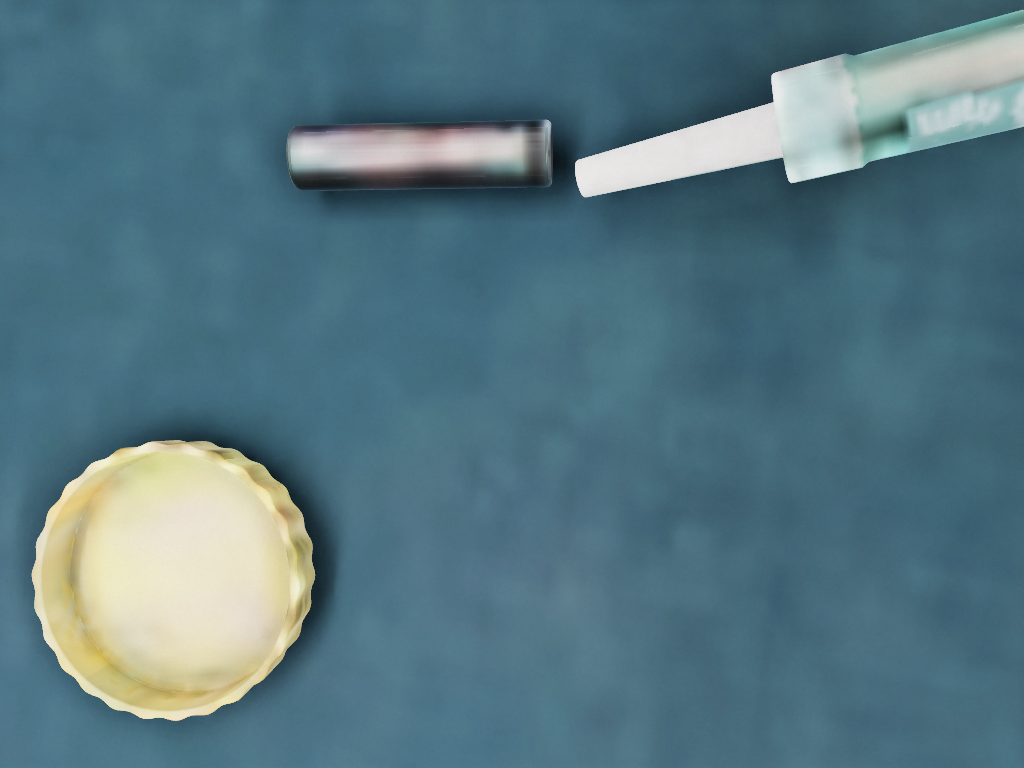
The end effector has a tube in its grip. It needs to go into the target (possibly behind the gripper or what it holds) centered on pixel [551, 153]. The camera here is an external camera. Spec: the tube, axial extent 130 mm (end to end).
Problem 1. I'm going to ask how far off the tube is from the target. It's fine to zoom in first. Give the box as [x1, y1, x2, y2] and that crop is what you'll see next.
[500, 80, 730, 310]
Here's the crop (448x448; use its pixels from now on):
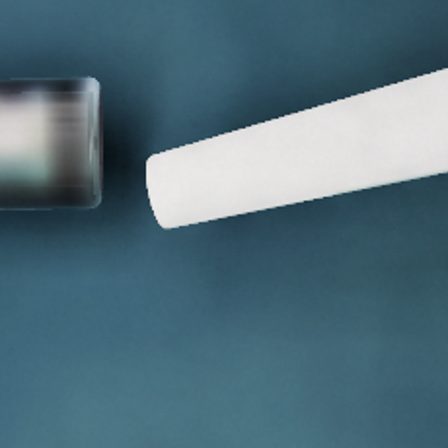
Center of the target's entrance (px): (100, 143)
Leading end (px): (158, 192)
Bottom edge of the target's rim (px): (101, 198)
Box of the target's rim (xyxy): [98, 87, 102, 198]
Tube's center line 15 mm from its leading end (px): (338, 148)
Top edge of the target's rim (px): (100, 87)
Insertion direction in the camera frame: [-1.00, 0.00, 0.08]
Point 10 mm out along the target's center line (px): (216, 141)
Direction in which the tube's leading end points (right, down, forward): [-0.91, 0.14, 0.38]
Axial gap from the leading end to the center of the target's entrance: 5.0 mm
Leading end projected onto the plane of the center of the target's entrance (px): (97, 193)

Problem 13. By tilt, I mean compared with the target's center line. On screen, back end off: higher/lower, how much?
Higher, 13°

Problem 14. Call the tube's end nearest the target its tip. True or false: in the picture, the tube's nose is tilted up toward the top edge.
False

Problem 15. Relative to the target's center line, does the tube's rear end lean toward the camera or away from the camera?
Toward

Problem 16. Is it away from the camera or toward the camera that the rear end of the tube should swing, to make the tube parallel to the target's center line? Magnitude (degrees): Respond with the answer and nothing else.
15° away

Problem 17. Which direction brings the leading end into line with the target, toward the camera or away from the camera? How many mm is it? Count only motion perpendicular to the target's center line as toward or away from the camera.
Hard to tell from this view: somewhere between 3.0 mm away and 22.0 mm away. I'd look again from closer, or from another side.
